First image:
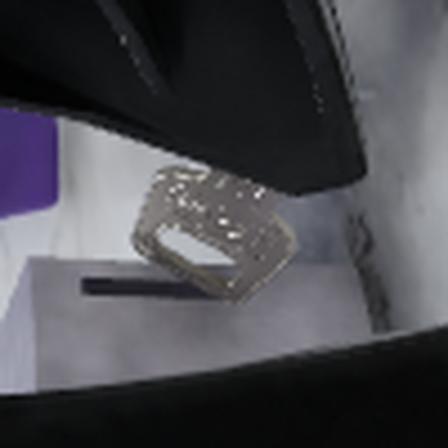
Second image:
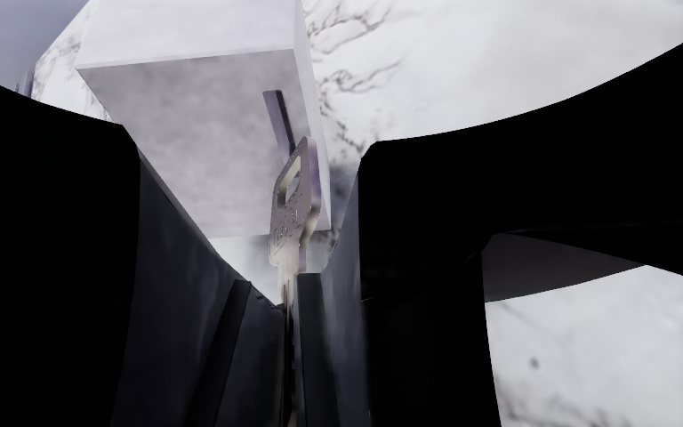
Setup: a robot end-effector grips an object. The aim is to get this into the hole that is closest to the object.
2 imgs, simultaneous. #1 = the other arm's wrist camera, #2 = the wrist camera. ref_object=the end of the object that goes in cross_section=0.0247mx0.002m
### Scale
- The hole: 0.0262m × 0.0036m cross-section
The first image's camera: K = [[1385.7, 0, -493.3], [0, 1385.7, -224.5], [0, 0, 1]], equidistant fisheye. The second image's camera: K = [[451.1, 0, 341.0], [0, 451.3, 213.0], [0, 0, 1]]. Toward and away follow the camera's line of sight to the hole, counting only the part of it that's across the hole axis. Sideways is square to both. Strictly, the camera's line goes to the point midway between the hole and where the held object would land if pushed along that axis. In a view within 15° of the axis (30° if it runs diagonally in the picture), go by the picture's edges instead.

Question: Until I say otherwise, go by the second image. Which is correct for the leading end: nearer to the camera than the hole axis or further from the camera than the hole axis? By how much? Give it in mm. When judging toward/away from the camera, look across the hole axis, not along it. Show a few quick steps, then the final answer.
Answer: The second image: leading end at (292, 159), hole at (285, 139)
The first image: leading end at (183, 275), hole at (158, 288)
Let g be the gap along the axis, d the offset away from the second image's camera, and s the offset to the right in the second image
s ≈ 1.7 mm
In the second image it looks 4.2 mm out along the axis: 0.75 g + 0.67 d - 0.01 s = 4.2
In the first image it looks 2.8 mm across the axis (right is positive): 0.96 d - 0.29 s = 2.8
Solving: g = 2.6 mm, d = 3.4 mm
Answer: 3.4 mm further
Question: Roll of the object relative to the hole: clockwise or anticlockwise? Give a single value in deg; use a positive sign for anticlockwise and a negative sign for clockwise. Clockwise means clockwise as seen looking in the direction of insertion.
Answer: -29
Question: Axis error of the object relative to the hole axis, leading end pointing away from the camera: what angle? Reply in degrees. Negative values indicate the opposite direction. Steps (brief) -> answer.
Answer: If it were straight, the object would be seen about 51° from end-on
It's seen about 56° from end-on
Its back end leans 56 - 51 = 5° further from the camera, so its leading end points nearer to the camera
Answer: -5
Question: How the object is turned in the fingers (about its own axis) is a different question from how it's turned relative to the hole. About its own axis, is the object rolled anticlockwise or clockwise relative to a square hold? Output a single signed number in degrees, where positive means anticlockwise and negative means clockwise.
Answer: -20
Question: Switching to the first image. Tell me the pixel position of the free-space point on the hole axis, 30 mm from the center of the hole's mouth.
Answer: (216, 170)
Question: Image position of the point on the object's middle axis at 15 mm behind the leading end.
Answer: (221, 219)
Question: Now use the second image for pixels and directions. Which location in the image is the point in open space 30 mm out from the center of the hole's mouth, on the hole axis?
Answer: (279, 272)
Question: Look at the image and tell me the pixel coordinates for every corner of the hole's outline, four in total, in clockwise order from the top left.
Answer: (261, 91), (281, 89), (303, 176), (288, 178)
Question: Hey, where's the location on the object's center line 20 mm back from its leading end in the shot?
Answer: (291, 248)
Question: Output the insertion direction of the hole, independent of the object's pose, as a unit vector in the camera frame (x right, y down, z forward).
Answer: [-0.04, -0.84, 0.54]
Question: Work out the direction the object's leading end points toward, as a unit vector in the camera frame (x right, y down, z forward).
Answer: [-0.04, -0.89, 0.45]
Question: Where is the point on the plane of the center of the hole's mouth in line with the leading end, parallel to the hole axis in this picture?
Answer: (293, 150)
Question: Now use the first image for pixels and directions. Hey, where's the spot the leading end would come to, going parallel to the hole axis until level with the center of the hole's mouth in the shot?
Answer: (178, 284)
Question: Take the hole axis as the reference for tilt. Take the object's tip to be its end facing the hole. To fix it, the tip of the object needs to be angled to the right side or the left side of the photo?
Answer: It needs to be angled to the right side.
